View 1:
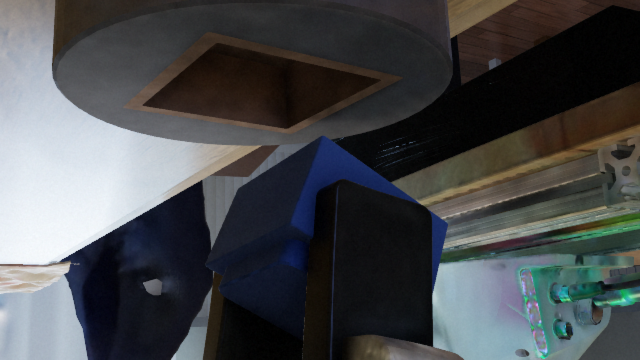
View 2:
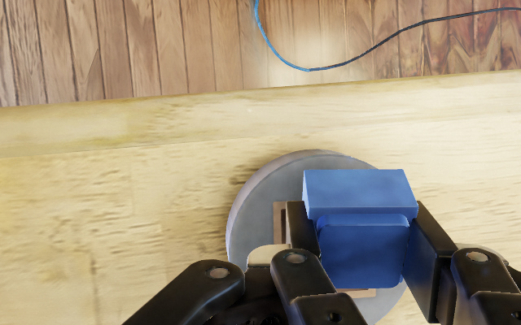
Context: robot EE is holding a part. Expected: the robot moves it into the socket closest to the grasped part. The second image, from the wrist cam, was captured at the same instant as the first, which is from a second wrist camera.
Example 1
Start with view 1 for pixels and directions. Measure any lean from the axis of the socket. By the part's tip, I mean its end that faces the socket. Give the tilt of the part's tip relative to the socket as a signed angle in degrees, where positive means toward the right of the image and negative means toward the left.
+19°

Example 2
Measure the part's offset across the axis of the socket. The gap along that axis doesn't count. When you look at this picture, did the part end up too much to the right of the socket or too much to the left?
right

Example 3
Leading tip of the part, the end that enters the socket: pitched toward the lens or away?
Away

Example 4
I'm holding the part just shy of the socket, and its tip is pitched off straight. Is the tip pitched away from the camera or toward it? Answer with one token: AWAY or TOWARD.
AWAY

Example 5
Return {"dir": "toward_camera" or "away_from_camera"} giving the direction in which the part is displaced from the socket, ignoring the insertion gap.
{"dir": "away_from_camera"}

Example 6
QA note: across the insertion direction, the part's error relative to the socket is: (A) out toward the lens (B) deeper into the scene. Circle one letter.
B

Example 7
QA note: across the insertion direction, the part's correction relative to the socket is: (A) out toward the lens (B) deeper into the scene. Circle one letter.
A
